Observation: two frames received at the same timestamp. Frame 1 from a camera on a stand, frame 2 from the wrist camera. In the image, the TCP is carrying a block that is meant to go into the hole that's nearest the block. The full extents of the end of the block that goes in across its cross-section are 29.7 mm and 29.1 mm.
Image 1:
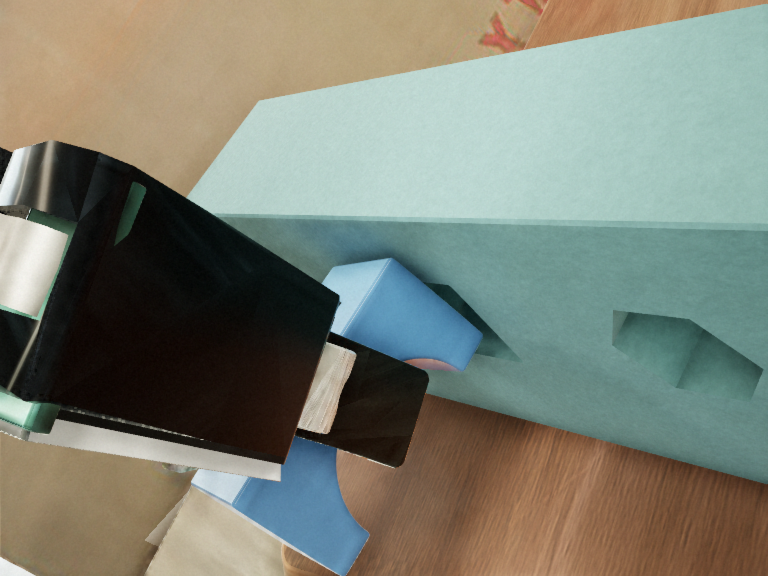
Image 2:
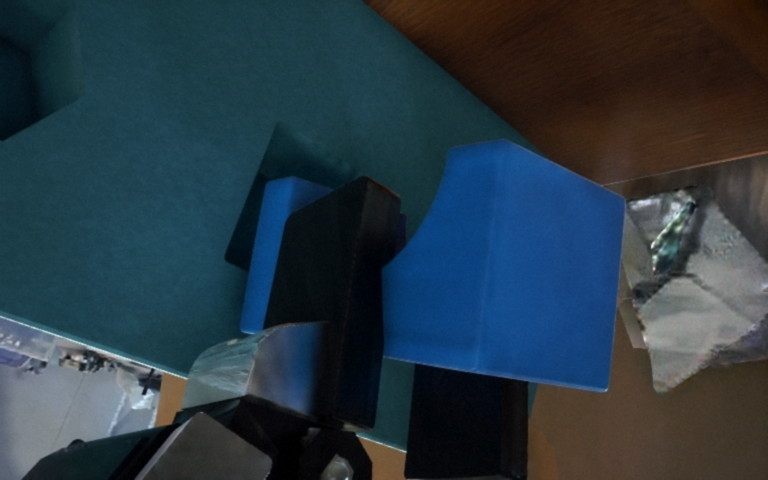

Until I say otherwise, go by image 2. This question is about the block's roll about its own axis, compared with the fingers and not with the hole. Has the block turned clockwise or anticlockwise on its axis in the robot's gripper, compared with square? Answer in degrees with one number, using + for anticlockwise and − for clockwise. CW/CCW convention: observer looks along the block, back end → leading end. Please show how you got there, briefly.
Across its leading end, its midline runs from x=301, y=341 to x=325, y=199
Square in the fingers, that would run from x=289, y=338 to x=336, y=204
So it's rolled about 11° anticlockwise
Answer: 11

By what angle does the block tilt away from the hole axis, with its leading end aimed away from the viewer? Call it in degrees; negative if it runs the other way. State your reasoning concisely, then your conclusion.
Leading end at x=313, y=269
50 mm back along its center line: x=502, y=270
If it were straight, that would be at x=503, y=271
The difference has a component of 1.3 px toward the viewer
At about 4.52 px/mm, that's 1.3 / 4.52 = 0.3 mm
Its back end leans asin(0.3 / 50) = 0° that way
Answer: 0

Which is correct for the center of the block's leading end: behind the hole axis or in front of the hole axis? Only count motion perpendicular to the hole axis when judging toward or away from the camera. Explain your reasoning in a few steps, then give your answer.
Image 2: leading end at x=313, y=269, hole at x=311, y=220
Image 1: leading end at x=406, y=298, hole at x=443, y=318
Let g be the gap along the axis, d the offset away from image 2's camera, and s the offset downward in image 2
s ≈ 10.1 mm
In image 2 it looks -0.5 mm out along the axis: 0.55 g + 0.83 d - 0.06 s = -0.5
In image 1 it looks 0.3 mm out along the axis: 0.95 g + 0.31 d - 0.07 s = 0.3
Solving: g = 1.3 mm, d = -0.7 mm
Answer: In front

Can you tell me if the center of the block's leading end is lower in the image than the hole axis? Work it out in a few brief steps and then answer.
Leading end at x=313, y=269, hole at x=311, y=220
Gap along the axis ≈ 1.4 mm
Pushed straight in, it lands at x=309, y=269
Its miss has a component of 49.2 px toward the bottom of the picture
Scale that way ≈ 4.86 px/mm
Offset = 49.2 / 4.86 = 10.1 mm
Answer: Yes

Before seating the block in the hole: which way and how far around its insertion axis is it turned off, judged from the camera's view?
counterclockwise 11°

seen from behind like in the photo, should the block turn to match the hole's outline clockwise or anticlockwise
clockwise
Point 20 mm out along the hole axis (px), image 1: x=401, y=390
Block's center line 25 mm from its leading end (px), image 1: x=351, y=389
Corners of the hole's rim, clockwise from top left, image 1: x=365, y=275, x=449, y=285, x=524, y=363, x=438, y=346
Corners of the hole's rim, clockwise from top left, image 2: x=278, y=118, x=384, y=187, x=341, y=315, x=221, y=259
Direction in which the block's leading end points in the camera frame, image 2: [-0.63, 0.03, 0.77]
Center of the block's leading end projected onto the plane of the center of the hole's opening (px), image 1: x=409, y=293

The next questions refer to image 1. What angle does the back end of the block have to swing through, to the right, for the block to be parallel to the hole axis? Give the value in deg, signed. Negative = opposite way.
0
